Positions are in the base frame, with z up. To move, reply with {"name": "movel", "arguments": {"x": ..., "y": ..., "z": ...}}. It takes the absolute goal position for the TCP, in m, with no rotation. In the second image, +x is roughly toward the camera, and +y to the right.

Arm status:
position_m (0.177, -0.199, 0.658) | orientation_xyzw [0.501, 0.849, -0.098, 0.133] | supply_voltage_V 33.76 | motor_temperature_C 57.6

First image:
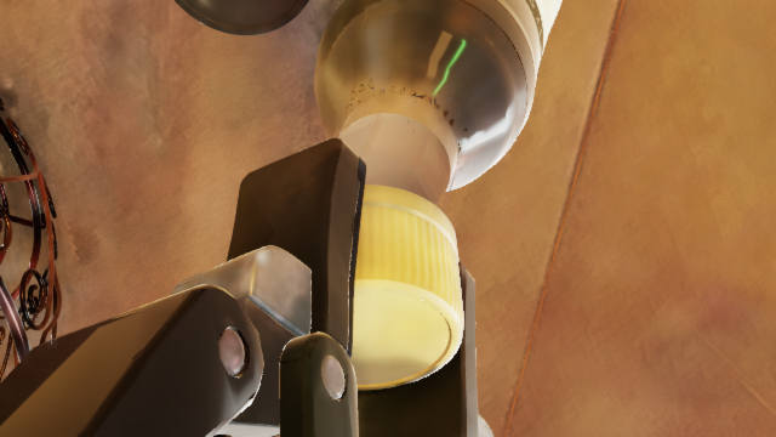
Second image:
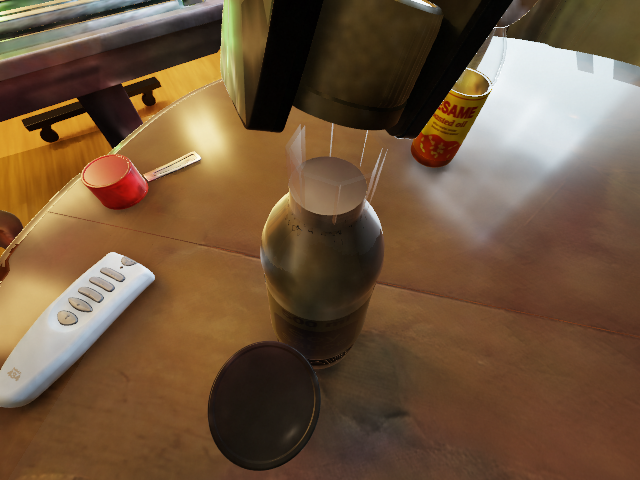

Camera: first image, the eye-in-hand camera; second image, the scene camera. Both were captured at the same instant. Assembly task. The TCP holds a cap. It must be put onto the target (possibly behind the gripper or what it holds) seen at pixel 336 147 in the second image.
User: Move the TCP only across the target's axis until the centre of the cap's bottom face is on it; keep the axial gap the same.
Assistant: {"name": "movel", "arguments": {"x": 0.178, "y": -0.197, "z": 0.658}}

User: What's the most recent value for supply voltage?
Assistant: 33.76 V
